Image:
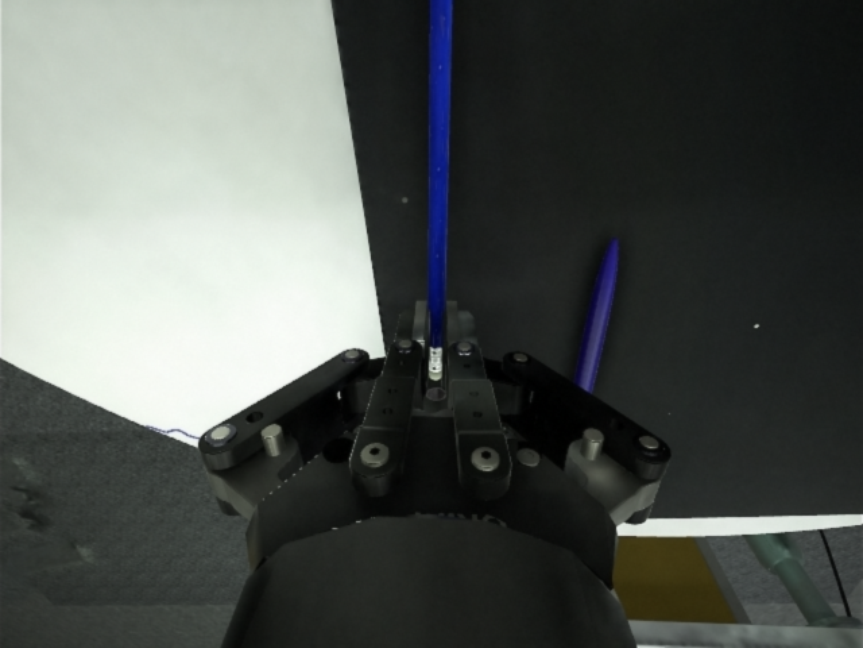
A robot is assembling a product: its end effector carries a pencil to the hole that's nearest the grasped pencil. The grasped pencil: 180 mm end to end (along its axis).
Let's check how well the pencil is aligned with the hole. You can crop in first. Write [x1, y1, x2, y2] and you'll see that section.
[350, 330, 490, 470]
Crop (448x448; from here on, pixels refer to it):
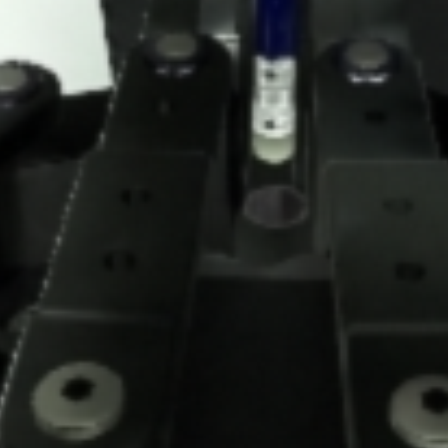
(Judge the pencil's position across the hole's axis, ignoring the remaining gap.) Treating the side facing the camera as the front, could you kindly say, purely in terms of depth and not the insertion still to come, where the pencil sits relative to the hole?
In front of it
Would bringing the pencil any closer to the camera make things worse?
Yes
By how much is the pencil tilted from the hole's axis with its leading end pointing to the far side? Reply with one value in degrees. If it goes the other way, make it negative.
-7.0
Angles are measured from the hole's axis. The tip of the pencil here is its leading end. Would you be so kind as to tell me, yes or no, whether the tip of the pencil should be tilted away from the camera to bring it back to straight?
Yes
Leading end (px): (273, 158)
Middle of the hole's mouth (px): (276, 206)
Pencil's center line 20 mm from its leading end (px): (275, 31)
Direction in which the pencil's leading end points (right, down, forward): [-0.01, 0.91, 0.41]
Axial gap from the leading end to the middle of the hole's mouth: 11.6 mm
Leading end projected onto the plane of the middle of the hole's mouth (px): (274, 221)
